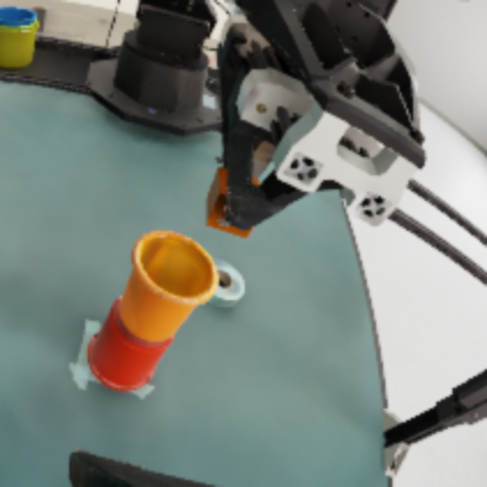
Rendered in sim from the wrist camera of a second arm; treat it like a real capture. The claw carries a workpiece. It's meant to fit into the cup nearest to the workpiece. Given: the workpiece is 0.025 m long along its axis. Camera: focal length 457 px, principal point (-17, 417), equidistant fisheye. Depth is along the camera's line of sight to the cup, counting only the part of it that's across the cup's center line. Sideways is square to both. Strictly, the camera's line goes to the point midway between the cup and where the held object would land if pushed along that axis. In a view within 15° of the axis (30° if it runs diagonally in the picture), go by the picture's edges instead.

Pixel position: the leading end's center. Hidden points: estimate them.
(226, 218)
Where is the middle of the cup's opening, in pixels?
(177, 263)
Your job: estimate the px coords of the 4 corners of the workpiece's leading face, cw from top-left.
(205, 198), (245, 211), (247, 239), (205, 226)
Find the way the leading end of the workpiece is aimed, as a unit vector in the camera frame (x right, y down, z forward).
[0.08, 0.36, 0.93]
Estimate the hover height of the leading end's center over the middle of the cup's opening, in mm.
49.5
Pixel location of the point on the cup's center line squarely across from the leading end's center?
(205, 211)
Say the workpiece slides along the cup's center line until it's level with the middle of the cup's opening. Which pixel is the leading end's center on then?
(195, 269)
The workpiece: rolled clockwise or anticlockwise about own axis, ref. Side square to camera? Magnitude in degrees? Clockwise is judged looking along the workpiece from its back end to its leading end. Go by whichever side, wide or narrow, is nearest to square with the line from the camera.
17 deg anticlockwise
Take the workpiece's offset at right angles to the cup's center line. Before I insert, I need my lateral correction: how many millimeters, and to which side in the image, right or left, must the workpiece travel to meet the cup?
11.8 mm, left
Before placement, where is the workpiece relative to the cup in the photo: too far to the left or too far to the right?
It's too far to the right.
